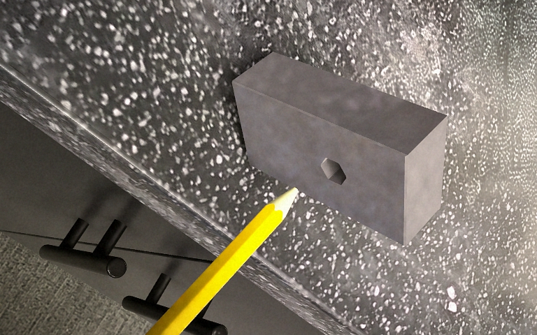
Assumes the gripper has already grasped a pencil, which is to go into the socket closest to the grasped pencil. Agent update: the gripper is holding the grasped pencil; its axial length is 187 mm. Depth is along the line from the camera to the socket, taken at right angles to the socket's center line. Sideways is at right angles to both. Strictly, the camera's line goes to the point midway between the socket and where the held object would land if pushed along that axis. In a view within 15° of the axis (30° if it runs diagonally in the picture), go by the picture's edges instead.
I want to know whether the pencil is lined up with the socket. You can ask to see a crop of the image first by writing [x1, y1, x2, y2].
[210, 120, 370, 280]
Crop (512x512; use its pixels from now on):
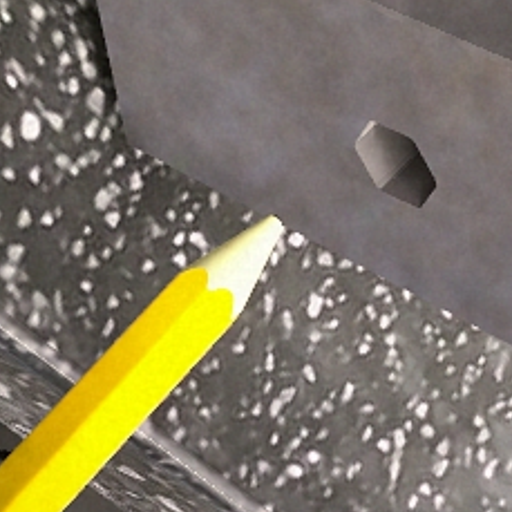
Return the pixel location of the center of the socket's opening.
(395, 164)
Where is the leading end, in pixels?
(278, 219)
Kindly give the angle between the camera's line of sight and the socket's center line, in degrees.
56.7°
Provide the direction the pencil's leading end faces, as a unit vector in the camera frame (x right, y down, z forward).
[0.64, -0.67, 0.37]
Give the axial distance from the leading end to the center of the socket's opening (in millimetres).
15 mm
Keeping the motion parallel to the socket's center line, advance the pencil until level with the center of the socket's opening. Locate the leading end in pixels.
(371, 135)
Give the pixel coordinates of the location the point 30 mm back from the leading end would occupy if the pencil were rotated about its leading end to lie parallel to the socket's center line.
(66, 411)
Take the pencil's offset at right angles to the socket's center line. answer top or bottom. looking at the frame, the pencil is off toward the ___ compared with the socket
top
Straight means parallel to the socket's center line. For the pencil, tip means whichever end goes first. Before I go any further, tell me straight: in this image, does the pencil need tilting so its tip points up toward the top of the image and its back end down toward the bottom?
No
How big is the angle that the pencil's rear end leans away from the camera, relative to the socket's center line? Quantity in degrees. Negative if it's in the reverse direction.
7.7
